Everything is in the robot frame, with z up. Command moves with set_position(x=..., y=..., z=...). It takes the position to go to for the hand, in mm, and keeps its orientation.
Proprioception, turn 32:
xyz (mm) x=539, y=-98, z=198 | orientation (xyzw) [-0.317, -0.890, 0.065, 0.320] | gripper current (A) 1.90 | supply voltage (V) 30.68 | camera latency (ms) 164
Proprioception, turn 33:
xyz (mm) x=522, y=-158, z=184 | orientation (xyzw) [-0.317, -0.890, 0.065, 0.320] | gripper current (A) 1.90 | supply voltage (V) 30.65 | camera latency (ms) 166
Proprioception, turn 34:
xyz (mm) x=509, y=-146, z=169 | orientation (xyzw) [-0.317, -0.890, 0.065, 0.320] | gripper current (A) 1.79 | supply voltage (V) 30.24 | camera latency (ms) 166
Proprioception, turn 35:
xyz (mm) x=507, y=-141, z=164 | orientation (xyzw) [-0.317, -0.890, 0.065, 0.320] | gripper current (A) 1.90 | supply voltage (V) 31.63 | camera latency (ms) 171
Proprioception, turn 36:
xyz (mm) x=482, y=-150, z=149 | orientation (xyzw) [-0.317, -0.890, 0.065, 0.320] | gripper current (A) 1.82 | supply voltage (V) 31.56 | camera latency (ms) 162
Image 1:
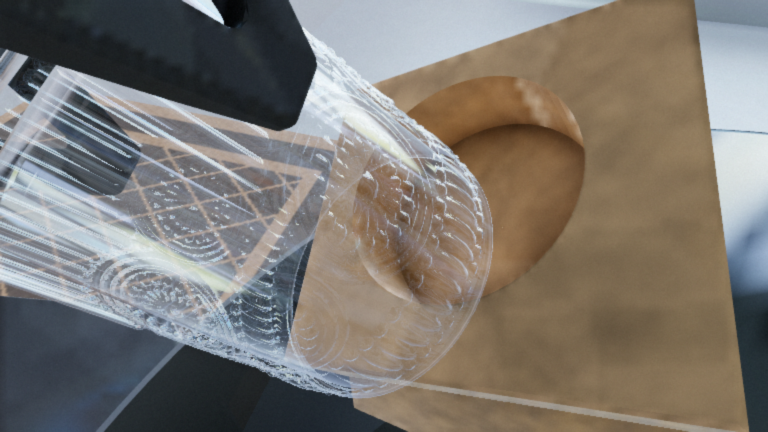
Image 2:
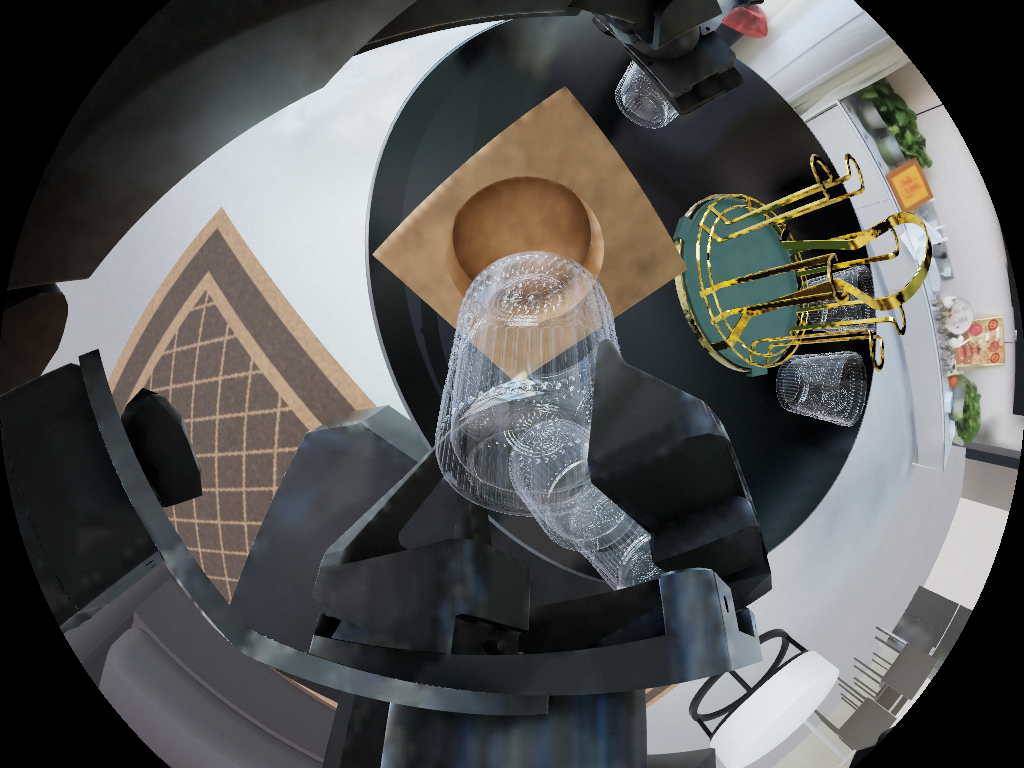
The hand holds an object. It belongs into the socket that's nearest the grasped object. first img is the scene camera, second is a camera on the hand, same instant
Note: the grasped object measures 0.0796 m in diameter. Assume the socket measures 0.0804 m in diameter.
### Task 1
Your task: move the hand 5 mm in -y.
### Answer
set_position(x=482, y=-155, z=149)
